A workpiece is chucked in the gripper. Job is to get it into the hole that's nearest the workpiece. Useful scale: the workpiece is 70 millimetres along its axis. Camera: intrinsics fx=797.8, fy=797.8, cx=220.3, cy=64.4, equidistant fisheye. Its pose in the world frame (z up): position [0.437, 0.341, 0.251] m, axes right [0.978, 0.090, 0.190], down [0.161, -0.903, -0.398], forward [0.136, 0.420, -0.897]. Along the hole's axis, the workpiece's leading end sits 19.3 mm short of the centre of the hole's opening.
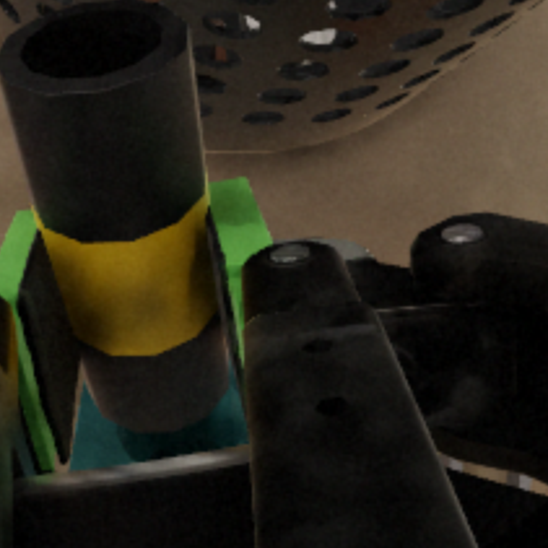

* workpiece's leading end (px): [159, 376]
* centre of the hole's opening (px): [181, 419]
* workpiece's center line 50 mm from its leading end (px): [113, 162]
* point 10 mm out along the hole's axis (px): [176, 390]
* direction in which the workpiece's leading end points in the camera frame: [0.08, 0.87, 0.49]
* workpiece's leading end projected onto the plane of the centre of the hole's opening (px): [170, 434]
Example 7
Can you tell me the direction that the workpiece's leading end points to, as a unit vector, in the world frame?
[0.29, -0.57, -0.77]
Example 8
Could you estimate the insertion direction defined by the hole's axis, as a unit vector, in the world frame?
[0.26, -0.58, -0.77]
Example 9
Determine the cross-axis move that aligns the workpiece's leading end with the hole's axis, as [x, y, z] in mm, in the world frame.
[2.3, 3.2, -1.7]
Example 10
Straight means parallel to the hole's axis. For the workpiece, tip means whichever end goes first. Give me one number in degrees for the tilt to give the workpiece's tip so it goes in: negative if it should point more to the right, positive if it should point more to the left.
+2°
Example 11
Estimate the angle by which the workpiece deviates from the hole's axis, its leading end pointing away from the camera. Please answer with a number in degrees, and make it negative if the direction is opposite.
0
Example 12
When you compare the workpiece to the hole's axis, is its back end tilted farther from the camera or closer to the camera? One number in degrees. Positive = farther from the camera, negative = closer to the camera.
0
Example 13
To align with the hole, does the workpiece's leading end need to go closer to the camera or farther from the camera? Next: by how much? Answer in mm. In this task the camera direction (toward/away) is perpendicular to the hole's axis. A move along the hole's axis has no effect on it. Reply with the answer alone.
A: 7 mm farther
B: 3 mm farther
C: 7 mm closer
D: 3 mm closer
B
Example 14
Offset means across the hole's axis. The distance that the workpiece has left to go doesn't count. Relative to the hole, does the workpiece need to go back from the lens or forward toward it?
Back from the lens, 3 mm.
